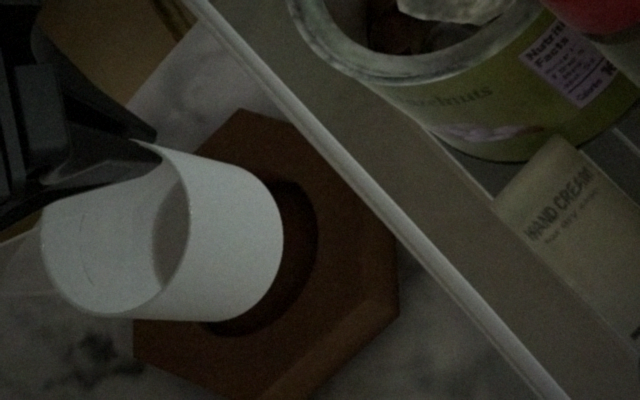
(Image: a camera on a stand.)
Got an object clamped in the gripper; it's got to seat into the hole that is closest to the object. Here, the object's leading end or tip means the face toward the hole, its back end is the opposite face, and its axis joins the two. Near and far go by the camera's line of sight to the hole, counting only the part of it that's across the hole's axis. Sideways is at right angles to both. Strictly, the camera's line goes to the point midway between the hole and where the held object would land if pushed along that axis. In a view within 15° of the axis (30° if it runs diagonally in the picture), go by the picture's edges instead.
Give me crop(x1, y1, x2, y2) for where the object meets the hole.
crop(30, 50, 380, 400)
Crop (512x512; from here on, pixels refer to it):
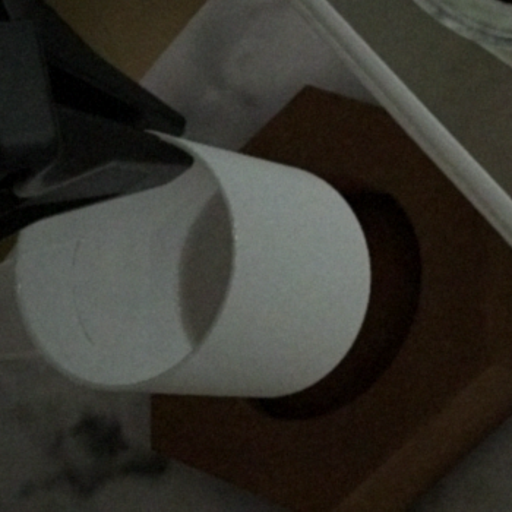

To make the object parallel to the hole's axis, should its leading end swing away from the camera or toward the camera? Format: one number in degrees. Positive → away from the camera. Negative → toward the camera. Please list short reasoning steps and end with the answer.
Leading end at [274, 281]
30 mm back along its center line: [183, 269]
If it were straight, that would be at [179, 232]
The difference has a component of 17.6 px toward the camera
At about 4.19 px/mm, that's 17.6 / 4.19 = 4.2 mm
Its back end leans asin(4.2 / 30) = 8° that way, so its leading end points away from the camera
Answer: -8

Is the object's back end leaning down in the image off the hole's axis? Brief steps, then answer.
Leading end at [274, 281]
30 mm back along its center line: [183, 269]
If it were straight, that would be at [179, 232]
The difference has a component of 31.4 px down in the image
At about 5.6 px/mm, that's 31.4 / 5.6 = 5.6 mm
Its back end leans asin(5.6 / 30) = 11° that way, so its leading end points up in the image
Answer: yes

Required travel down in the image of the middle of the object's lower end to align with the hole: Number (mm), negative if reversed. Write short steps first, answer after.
Leading end at [274, 281], hole at [311, 295]
Gap along the axis ≈ 11.5 mm
Pushed straight in, it lands at [309, 299]
Its miss has a component of 4.5 px down in the image
Scale that way ≈ 5.25 px/mm
Offset = 4.5 / 5.25 = 0.9 mm
Answer: -0.9
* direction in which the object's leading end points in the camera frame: [0.50, 0.09, 0.86]
